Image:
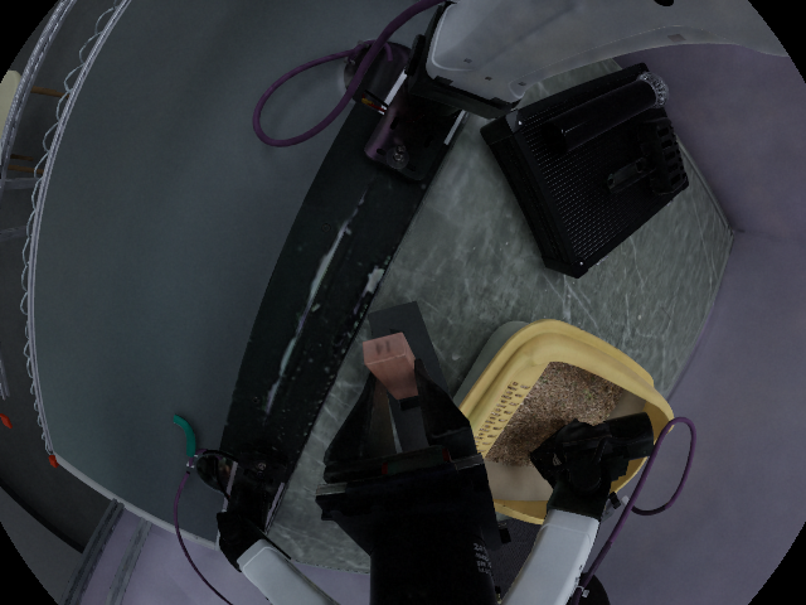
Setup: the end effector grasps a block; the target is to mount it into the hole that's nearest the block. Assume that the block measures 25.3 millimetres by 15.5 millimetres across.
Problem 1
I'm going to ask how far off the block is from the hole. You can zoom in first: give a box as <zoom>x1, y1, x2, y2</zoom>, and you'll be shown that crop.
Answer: <zoom>360, 320, 490, 450</zoom>
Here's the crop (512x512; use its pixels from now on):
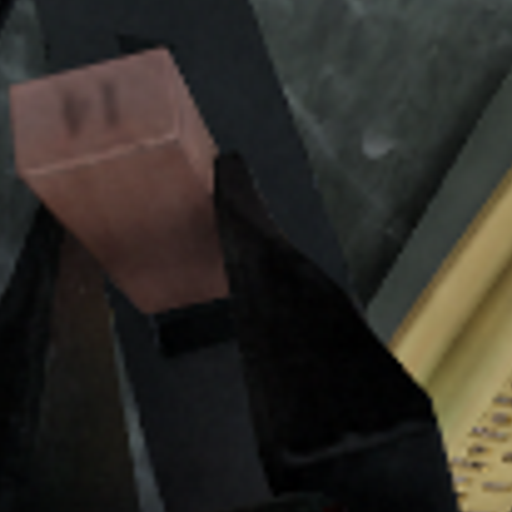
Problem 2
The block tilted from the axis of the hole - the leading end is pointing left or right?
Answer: Right
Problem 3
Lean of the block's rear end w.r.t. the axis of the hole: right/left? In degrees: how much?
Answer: 8 degrees left
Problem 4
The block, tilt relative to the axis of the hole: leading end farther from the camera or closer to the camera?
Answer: Farther
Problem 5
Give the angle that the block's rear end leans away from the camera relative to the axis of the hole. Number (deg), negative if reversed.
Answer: -4
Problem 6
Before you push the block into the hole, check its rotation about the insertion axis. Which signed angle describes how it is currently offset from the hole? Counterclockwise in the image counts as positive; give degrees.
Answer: -6°
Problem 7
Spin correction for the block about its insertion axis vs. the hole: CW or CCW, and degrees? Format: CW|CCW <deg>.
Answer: CCW 6
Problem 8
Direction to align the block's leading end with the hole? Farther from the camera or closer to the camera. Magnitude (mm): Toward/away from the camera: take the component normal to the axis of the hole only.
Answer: 3.2 mm closer
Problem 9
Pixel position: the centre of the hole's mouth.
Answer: (215, 303)
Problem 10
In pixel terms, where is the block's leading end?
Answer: (197, 266)
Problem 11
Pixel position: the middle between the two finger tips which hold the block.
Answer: (164, 235)
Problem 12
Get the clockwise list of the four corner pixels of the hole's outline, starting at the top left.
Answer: (140, 283), (267, 247), (292, 322), (161, 360)
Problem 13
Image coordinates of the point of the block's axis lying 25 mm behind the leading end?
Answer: (169, 225)
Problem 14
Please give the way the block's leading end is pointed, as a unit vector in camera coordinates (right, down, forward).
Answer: [0.22, 0.54, 0.81]
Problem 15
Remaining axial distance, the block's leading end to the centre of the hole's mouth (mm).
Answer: Can't tell exactly from this far: probably 10 to 37 mm. A closer look would settle it.
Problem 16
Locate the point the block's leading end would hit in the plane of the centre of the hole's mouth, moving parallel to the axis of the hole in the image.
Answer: (203, 291)
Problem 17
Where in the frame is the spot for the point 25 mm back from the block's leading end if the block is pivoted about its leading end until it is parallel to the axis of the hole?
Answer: (185, 212)
